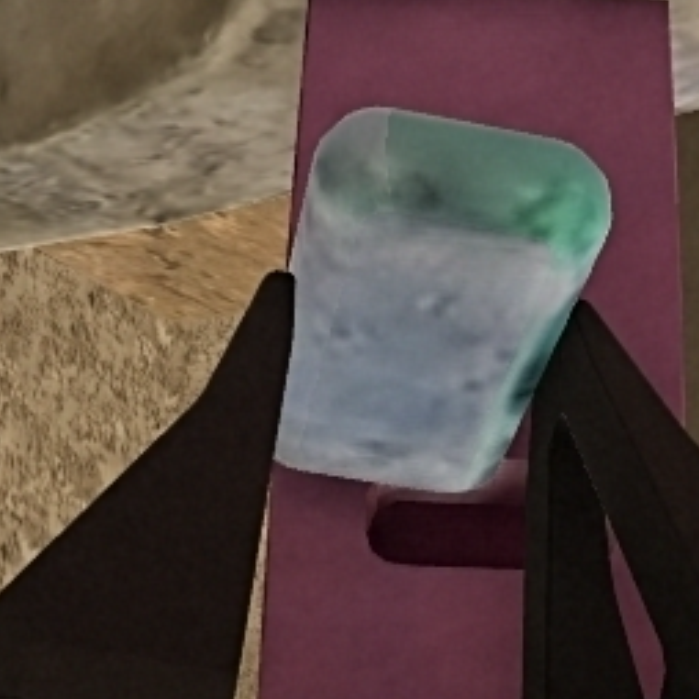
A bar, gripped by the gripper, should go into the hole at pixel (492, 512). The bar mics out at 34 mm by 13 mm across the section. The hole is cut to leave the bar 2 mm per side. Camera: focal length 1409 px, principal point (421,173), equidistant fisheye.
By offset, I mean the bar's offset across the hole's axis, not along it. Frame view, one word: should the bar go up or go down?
down

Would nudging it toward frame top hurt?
Yes

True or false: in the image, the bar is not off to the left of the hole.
False

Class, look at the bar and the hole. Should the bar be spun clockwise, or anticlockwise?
anticlockwise

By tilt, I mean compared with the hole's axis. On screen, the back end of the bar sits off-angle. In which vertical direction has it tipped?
Up

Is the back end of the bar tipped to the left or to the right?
right
